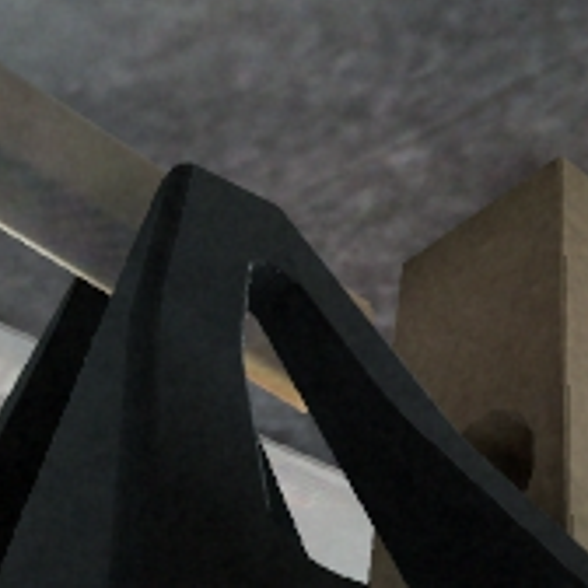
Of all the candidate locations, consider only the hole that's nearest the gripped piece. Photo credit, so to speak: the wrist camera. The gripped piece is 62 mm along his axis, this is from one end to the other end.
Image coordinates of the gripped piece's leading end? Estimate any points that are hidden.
x=335, y=356

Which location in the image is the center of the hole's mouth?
x=480, y=480

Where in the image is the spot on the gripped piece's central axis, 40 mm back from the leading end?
x=37, y=170

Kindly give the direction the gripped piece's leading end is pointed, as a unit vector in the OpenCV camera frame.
[0.78, 0.57, 0.27]

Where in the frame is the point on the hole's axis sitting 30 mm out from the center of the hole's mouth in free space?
x=264, y=343

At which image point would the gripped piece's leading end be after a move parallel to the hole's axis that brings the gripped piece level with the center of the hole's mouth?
x=452, y=431

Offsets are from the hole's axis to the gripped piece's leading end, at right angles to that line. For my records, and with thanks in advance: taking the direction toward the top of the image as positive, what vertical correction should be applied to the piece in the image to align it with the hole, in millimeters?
-2.8 mm

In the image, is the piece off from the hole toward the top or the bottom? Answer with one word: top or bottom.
top

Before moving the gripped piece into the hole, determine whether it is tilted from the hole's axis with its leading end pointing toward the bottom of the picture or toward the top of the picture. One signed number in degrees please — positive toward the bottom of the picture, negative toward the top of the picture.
-1

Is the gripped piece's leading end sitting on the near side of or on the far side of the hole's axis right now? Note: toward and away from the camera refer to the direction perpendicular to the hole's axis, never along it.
Far side

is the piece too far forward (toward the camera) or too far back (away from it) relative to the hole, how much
too far back, 9.3 mm

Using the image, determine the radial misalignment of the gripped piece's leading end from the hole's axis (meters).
0.0097 m
